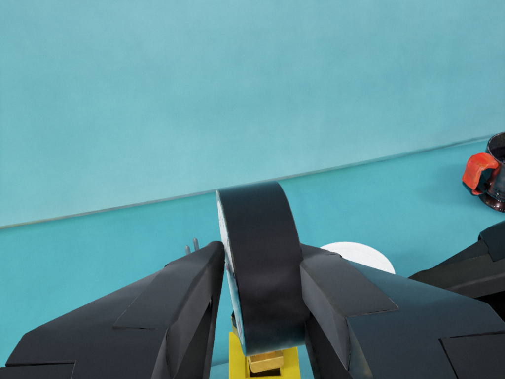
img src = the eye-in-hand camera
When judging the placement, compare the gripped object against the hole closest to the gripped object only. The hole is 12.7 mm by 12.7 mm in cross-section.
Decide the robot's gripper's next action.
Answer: Turn the gripped object 9° clockwise, as seen from its top. Shift the gripped object 1.9 mm farther from the camera. Then guide it straight in.
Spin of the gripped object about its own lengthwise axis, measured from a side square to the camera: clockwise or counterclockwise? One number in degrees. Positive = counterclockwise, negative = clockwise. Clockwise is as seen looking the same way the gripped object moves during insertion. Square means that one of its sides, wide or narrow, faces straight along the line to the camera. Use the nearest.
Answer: 9
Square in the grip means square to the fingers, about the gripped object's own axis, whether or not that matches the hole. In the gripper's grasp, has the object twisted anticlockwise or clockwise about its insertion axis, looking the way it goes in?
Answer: Anticlockwise
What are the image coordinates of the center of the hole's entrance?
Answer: (263, 359)
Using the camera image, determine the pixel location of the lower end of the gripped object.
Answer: (264, 358)
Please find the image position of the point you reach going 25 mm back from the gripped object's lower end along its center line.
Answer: (261, 317)
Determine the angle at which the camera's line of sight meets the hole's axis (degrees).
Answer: 30
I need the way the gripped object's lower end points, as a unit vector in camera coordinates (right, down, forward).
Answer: [0.05, 0.76, 0.65]
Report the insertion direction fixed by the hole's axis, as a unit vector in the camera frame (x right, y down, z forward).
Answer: [0.05, 0.74, 0.67]
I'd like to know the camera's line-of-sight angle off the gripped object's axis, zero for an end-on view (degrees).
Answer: 32
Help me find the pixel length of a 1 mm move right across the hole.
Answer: 2.7
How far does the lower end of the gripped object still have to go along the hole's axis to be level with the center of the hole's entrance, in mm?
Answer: 4.2 mm
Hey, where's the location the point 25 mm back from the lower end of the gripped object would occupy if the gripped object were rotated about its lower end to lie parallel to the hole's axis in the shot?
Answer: (261, 319)
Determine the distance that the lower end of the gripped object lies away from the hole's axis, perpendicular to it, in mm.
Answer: 1.9
